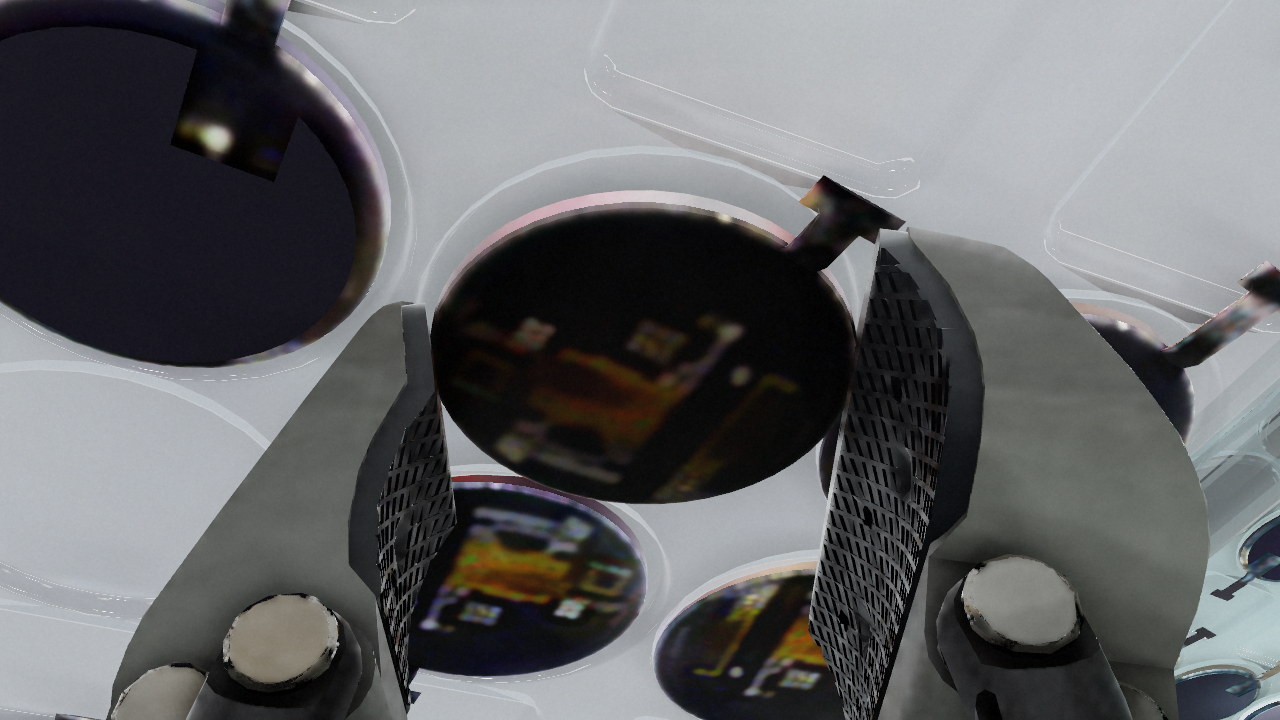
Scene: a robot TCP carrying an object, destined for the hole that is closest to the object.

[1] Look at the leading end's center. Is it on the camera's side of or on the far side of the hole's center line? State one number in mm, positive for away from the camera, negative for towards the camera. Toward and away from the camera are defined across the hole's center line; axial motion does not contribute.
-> 0.7
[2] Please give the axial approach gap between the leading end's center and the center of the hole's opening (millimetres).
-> 2.5
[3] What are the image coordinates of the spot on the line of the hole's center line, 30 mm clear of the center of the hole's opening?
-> (652, 559)
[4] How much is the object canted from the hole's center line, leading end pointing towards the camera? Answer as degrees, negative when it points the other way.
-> 1
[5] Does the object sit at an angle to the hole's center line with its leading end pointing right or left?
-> Right
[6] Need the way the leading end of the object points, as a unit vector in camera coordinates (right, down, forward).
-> [0.02, -0.72, 0.70]
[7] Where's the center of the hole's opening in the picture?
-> (640, 334)
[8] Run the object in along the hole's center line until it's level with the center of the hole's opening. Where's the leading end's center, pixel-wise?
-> (642, 339)
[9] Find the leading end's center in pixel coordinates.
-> (643, 355)
